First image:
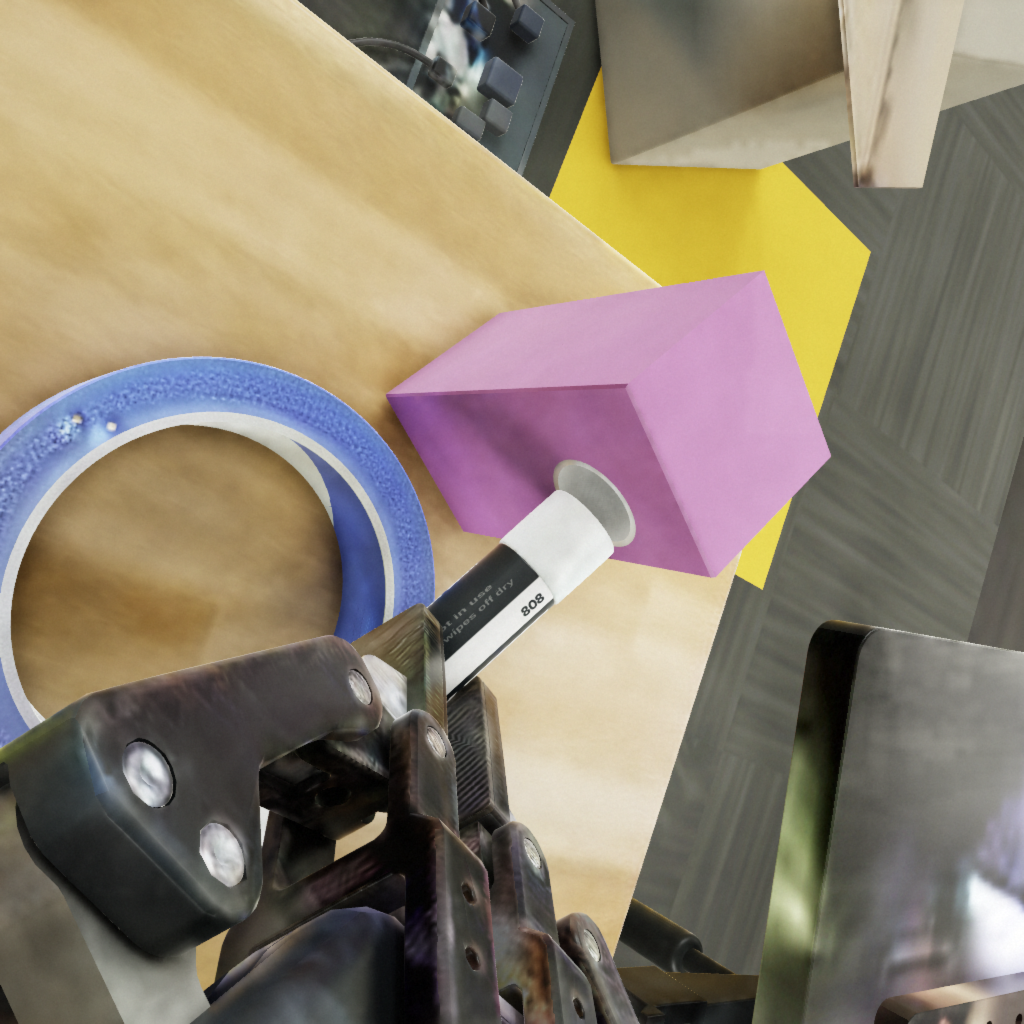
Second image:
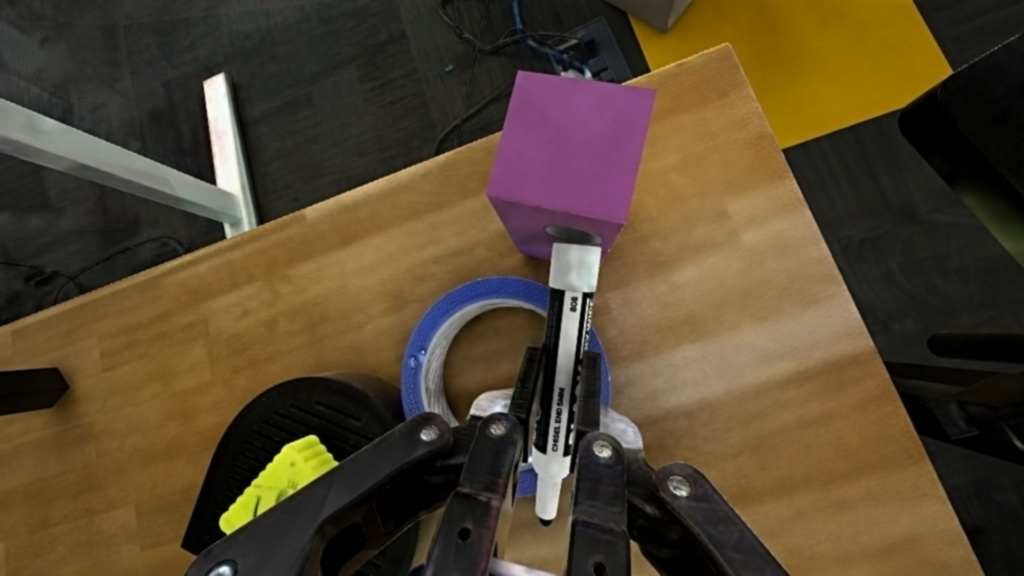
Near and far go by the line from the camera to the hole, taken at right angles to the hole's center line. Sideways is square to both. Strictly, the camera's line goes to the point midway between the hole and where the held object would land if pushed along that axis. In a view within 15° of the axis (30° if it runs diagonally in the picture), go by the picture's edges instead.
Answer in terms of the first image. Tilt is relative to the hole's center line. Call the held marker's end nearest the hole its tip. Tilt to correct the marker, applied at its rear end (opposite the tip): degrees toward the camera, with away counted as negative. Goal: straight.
13.7°

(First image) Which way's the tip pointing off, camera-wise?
Toward the camera.

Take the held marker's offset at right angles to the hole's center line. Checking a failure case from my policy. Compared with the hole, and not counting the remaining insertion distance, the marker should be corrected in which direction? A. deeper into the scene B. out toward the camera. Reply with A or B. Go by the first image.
B

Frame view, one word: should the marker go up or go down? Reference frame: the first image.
up

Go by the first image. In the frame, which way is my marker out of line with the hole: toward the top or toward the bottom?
bottom

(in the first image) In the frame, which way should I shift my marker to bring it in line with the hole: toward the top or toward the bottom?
top
